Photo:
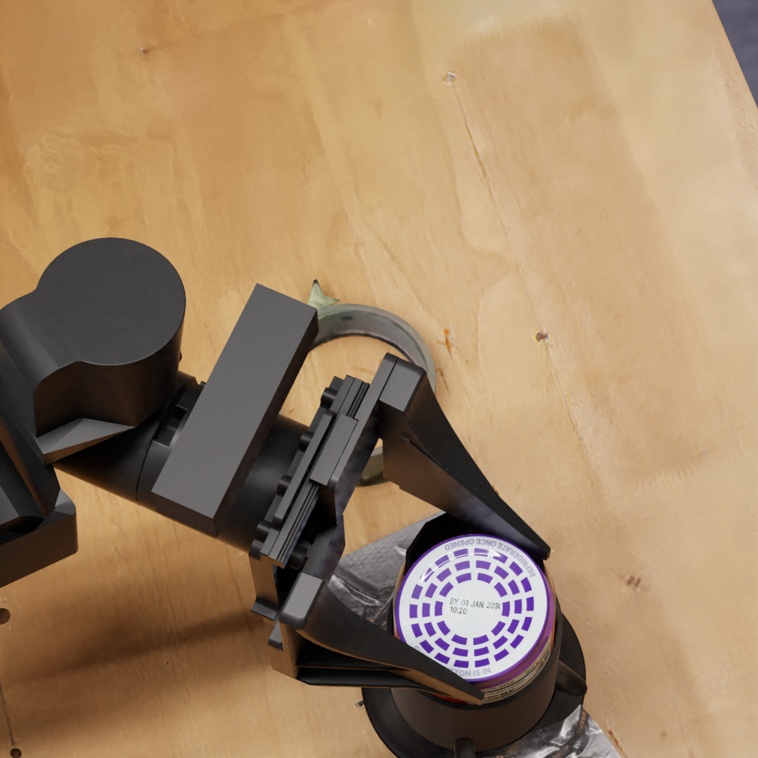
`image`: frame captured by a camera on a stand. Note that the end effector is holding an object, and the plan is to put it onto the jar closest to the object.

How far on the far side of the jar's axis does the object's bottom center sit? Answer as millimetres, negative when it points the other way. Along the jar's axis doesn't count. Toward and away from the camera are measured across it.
-23.9

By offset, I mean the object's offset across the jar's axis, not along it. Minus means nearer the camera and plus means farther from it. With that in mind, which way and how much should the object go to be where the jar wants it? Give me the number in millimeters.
+23.9 mm

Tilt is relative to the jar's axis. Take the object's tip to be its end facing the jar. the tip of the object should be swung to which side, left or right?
left

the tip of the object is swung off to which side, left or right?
right

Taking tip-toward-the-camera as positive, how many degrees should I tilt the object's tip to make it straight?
1.9 degrees

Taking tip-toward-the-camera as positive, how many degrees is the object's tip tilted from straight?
-1.9 degrees

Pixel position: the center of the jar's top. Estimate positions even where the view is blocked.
(473, 570)

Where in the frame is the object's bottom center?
(475, 614)

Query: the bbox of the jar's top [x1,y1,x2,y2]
[404, 507, 543, 636]

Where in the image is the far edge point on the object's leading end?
(474, 539)

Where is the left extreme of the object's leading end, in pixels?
(397, 619)

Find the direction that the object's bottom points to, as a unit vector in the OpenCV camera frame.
[0.21, 0.40, 0.89]

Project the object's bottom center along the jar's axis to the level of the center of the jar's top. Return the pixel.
(475, 623)

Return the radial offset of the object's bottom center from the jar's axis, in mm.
23.9 mm
